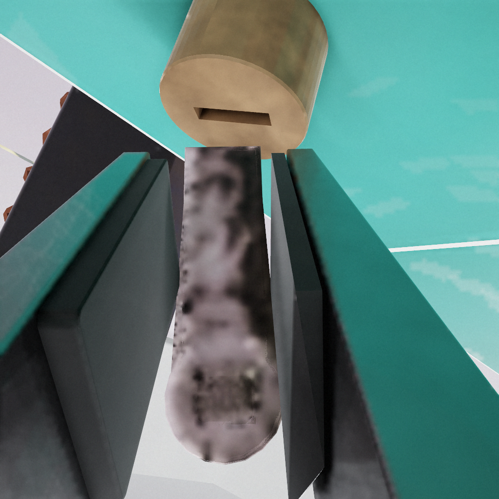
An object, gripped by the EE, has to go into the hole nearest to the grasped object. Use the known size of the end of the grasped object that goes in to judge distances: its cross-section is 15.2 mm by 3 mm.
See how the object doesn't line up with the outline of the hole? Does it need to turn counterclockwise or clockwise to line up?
counterclockwise
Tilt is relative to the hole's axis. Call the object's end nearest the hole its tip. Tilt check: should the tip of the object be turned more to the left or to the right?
right
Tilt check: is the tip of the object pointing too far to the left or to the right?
left
